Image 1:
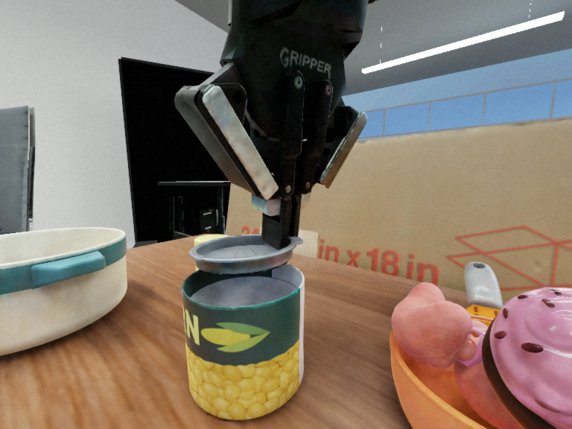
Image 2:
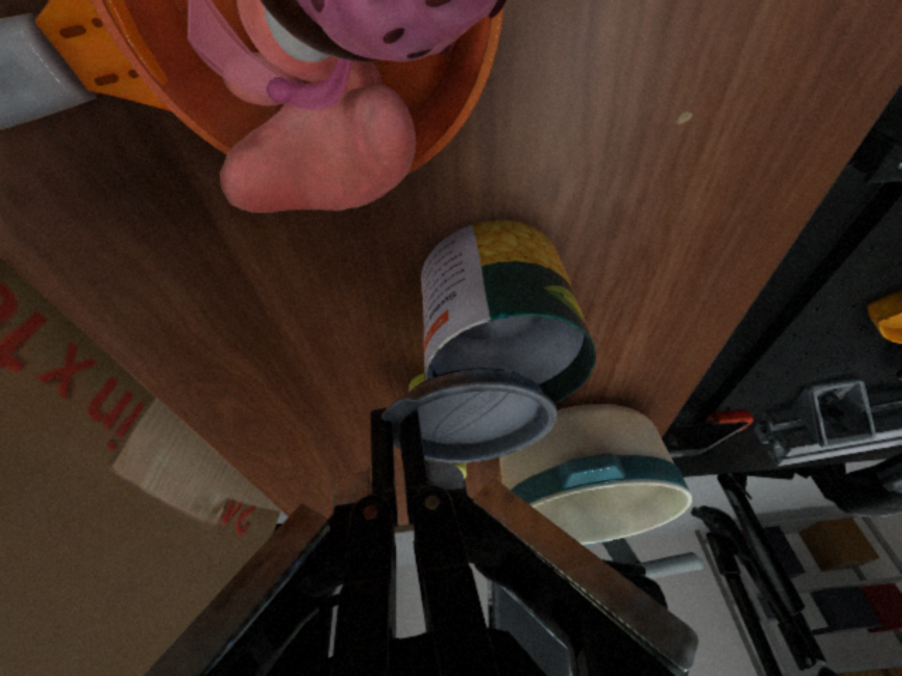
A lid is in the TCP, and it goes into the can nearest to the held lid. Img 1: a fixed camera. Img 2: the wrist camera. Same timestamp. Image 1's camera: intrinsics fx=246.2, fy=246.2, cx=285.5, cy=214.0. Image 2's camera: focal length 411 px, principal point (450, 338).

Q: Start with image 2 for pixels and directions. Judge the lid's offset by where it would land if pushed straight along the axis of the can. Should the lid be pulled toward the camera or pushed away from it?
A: pulled
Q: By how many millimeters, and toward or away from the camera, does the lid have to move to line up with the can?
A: 17 mm toward the camera.
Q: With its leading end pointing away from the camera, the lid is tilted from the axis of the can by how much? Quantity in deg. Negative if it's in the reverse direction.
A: -2
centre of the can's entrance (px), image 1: (245, 277)
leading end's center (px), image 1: (245, 258)
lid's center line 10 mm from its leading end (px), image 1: (244, 243)
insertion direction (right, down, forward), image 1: [0.00, 0.99, 0.14]
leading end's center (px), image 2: (470, 409)
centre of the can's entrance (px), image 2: (510, 373)
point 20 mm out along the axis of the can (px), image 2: (520, 419)
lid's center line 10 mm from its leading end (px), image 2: (473, 431)
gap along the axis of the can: 3 mm
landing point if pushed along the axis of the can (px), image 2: (469, 402)
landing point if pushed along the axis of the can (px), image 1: (245, 263)
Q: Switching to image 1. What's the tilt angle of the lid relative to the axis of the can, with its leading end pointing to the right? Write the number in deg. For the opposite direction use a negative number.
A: 1
